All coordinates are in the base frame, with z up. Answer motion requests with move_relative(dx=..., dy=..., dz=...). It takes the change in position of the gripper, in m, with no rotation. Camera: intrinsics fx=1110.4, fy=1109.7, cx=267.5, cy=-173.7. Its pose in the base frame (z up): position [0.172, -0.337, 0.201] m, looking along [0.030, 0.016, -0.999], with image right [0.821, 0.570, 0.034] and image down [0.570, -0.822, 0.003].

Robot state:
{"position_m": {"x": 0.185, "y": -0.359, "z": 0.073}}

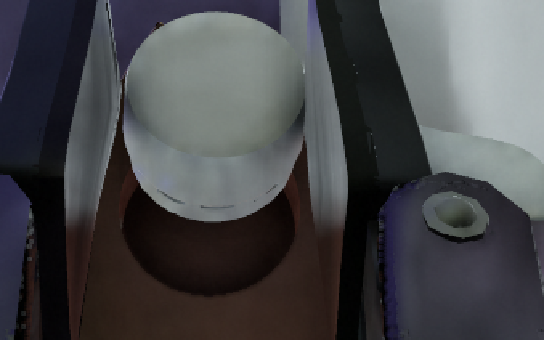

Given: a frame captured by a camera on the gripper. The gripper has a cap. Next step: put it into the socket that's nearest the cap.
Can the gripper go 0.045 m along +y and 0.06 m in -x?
move_relative(dx=-0.060, dy=0.045, dz=0.000)
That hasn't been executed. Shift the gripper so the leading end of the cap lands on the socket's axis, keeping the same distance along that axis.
move_relative(dx=0.001, dy=-0.002, dz=0.003)
